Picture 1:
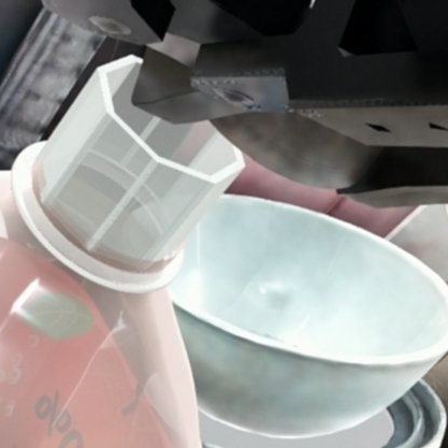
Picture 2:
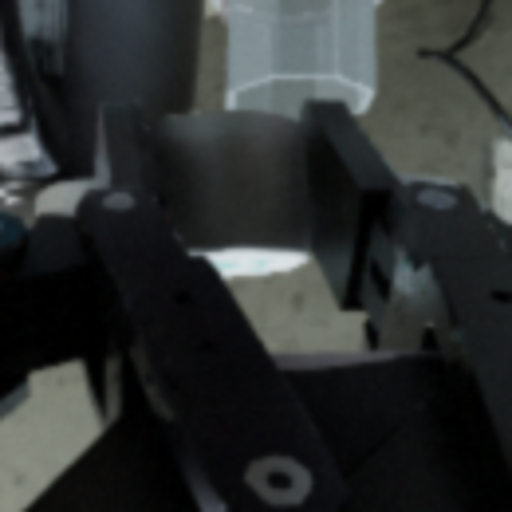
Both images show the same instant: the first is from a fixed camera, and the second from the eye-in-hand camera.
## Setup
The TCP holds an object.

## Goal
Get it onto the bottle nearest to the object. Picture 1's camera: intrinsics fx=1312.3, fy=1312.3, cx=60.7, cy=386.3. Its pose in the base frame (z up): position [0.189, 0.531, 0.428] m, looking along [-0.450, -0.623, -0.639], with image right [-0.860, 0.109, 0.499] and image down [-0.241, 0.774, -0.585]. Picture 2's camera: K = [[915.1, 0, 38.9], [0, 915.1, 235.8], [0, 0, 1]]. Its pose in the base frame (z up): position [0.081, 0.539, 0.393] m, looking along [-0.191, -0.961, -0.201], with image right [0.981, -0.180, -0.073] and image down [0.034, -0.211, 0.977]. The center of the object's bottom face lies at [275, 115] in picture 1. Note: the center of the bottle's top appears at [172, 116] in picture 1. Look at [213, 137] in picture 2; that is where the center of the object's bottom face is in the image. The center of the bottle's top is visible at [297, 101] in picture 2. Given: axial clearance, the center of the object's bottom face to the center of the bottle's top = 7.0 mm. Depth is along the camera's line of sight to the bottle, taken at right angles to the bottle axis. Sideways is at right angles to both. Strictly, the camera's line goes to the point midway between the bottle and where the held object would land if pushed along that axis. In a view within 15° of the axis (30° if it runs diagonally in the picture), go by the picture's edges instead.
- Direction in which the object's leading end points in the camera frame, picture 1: [-0.43, 0.62, 0.66]
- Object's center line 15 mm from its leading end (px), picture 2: [217, 217]
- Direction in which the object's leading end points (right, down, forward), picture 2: [0.00, -0.98, 0.20]
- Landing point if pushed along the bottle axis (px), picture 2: [215, 101]
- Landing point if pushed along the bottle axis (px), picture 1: [249, 147]
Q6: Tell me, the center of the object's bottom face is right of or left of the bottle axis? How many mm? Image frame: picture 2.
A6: Left, 14.6 mm
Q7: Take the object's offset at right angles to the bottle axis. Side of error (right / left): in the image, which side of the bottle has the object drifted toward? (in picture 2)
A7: Left
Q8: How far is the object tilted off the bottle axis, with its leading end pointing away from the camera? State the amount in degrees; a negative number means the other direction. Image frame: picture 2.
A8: -1
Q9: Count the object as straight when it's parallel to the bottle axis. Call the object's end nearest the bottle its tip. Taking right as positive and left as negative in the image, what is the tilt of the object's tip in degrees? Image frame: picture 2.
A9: -4°
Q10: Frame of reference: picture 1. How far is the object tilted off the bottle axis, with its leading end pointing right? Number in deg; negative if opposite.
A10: 4
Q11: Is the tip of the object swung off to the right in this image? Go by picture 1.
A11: Yes.
